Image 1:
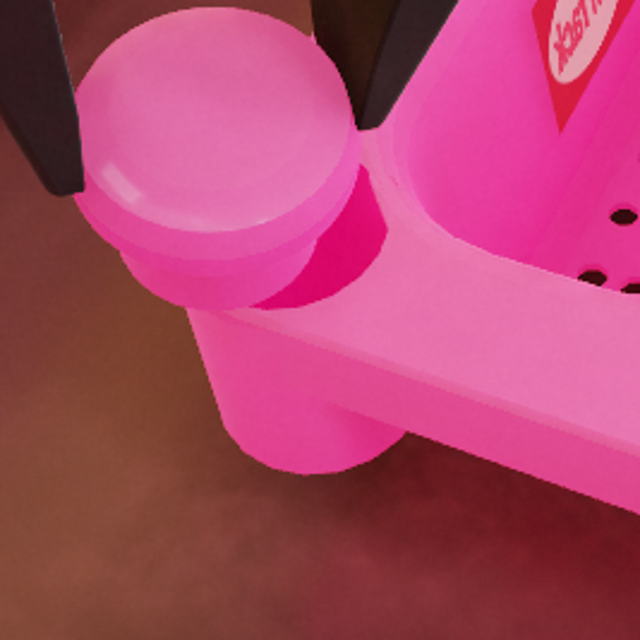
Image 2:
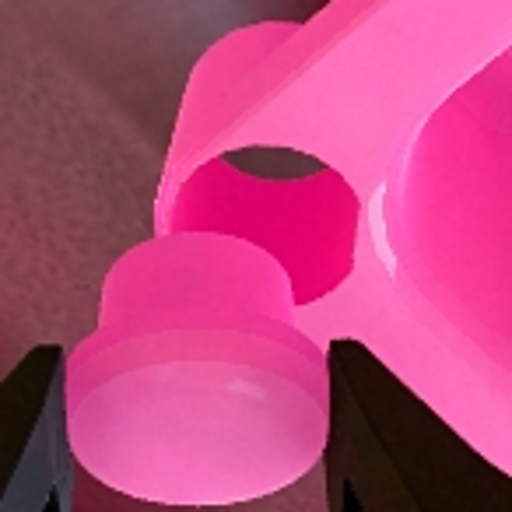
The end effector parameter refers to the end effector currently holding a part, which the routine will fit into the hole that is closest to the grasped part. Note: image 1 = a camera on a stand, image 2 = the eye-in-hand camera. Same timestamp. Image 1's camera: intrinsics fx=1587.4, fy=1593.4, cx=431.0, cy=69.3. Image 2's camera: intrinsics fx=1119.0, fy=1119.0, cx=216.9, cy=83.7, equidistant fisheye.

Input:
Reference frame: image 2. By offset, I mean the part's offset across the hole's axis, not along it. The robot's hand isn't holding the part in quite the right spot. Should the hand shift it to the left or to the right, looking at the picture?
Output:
It should shift it to the right.
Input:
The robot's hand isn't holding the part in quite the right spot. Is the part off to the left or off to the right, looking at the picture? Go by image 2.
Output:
It's off to the left.
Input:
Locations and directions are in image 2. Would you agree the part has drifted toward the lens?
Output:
No
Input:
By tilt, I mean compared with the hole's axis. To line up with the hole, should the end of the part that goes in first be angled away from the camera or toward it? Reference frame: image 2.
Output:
away
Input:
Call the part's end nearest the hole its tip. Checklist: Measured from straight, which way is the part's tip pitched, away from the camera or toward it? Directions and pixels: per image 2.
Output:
The tip is pitched 10° toward the camera.
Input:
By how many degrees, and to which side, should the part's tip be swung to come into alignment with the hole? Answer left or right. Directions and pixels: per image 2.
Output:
7 degrees, right
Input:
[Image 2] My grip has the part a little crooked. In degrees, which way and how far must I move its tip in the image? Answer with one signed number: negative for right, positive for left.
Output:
-7°
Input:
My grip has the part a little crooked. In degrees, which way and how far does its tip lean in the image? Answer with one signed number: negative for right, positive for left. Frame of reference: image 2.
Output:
7°
